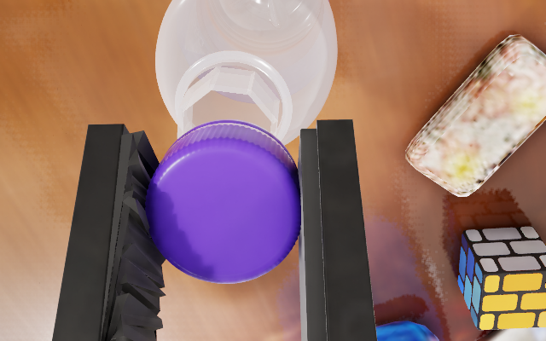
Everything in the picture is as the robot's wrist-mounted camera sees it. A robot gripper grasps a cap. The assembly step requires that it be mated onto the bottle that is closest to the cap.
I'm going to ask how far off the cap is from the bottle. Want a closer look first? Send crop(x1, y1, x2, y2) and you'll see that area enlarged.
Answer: crop(110, 40, 340, 270)
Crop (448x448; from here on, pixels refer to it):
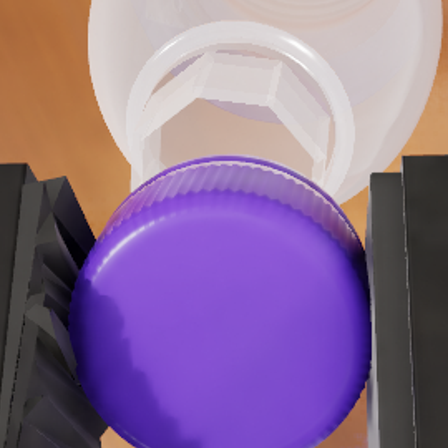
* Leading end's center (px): [232, 284]
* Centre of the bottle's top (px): [227, 181]
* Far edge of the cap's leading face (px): [203, 401]
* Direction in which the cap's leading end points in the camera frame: [-0.01, -0.33, 0.95]
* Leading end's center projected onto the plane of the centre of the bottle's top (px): [246, 222]
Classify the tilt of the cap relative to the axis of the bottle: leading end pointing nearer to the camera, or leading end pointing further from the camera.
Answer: Further
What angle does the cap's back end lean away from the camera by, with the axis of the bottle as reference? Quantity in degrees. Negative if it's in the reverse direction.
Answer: -10
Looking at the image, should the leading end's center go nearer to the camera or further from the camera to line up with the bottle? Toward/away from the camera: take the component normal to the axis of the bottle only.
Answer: Nearer
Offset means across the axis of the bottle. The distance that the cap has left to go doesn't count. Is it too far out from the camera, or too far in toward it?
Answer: Too far out from the camera, 4.8 mm.
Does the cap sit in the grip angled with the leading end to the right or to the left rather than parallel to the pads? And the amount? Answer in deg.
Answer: 1 degree left
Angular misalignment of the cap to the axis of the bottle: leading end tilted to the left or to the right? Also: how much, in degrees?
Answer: 0 degrees
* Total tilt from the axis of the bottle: 10 degrees
